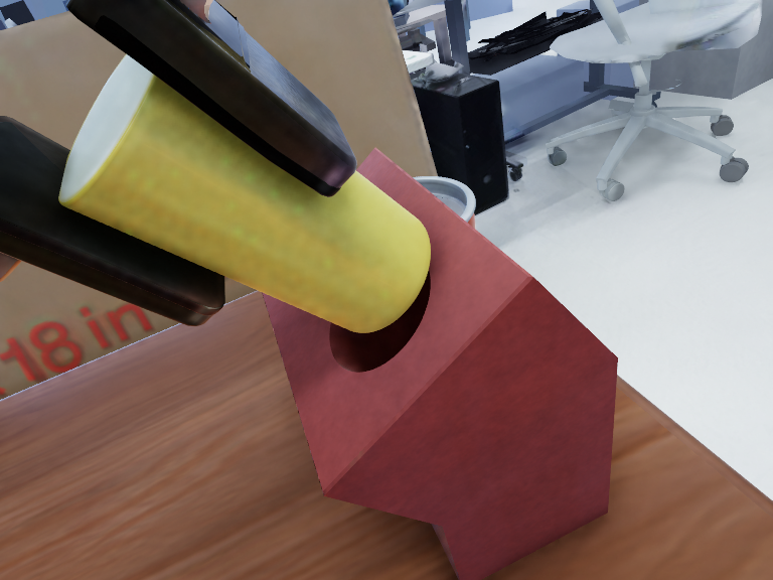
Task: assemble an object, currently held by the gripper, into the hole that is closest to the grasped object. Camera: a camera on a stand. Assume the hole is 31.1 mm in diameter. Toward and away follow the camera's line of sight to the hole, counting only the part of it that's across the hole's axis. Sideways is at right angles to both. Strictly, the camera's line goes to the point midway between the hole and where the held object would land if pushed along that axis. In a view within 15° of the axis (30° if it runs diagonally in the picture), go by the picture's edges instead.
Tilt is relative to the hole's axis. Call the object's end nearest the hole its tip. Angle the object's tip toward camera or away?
toward

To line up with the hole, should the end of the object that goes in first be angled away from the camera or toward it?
toward

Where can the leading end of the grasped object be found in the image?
[377, 271]

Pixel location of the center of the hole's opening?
[376, 307]

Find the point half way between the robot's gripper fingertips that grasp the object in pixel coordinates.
[269, 225]

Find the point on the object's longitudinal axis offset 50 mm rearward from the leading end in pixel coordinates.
[170, 148]

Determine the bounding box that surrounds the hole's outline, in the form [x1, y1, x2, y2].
[329, 247, 430, 372]

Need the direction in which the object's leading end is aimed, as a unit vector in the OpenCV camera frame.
[0.63, 0.35, 0.69]

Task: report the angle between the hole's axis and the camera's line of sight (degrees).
53°

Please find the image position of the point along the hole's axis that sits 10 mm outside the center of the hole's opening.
[344, 287]

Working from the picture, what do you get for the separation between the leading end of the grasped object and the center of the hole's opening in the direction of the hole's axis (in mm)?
3.9 mm

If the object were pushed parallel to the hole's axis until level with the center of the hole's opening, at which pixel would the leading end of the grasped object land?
[388, 278]

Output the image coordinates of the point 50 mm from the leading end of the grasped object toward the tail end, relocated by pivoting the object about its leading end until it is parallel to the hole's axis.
[172, 128]
